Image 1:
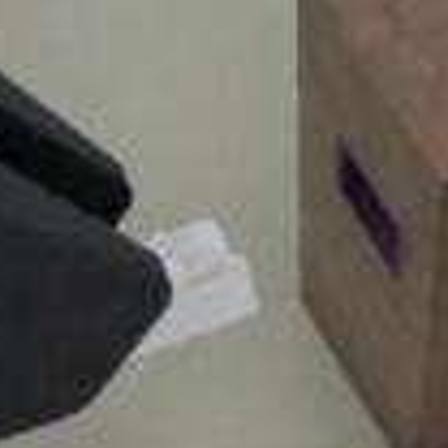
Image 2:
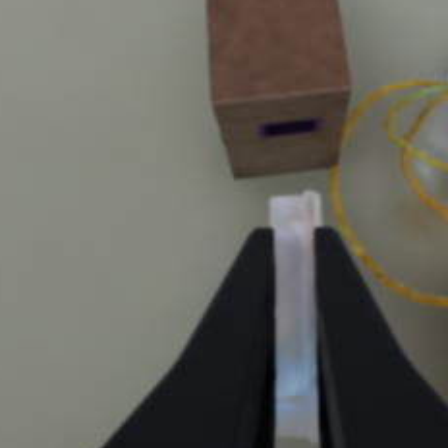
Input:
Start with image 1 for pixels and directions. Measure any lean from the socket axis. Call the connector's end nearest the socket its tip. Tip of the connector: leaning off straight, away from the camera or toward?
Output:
Toward
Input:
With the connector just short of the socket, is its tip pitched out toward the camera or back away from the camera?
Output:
Out toward the camera
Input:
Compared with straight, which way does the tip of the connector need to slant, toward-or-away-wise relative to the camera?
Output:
Away from the camera
